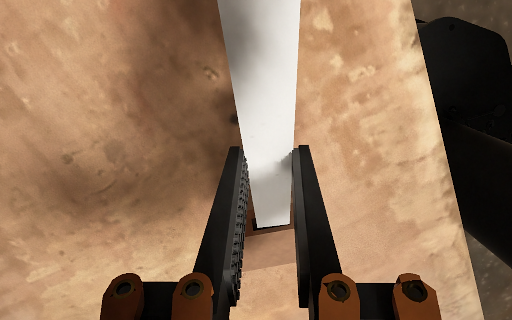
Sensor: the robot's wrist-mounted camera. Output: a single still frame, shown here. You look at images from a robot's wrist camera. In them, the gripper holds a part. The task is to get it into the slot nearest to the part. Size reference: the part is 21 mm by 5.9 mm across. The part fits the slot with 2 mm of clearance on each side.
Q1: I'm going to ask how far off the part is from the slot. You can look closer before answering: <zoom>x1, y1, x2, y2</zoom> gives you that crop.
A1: <zoom>210, 80, 390, 260</zoom>
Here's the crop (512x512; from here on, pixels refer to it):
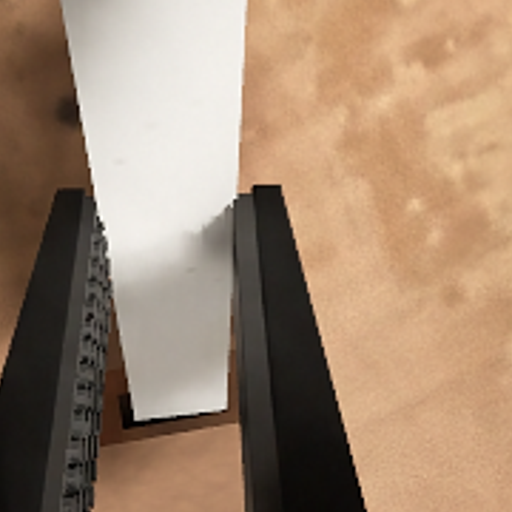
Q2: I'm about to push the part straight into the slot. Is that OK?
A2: Not yet. Swing the part's tail end 13° farther from the camera, pivoting on its leading end. Twist it 4° counterclockwise, as seen from its tail end. Move the part 1.5 mm left and 2.8 mm farther from the camera. Then slide it straight in.
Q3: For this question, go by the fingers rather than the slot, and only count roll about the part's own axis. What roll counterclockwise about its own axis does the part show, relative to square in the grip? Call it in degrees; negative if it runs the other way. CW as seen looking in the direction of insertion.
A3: 7
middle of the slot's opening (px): [172, 402]
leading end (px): [178, 403]
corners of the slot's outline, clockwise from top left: [117, 394], [220, 377], [229, 411], [123, 429]
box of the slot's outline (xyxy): [117, 377, 229, 429]
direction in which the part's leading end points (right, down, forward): [0.07, 0.52, 0.85]
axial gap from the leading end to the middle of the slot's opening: 3.9 mm
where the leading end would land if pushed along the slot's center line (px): [179, 412]
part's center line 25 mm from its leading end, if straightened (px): [172, 335]
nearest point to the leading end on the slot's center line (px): [171, 393]
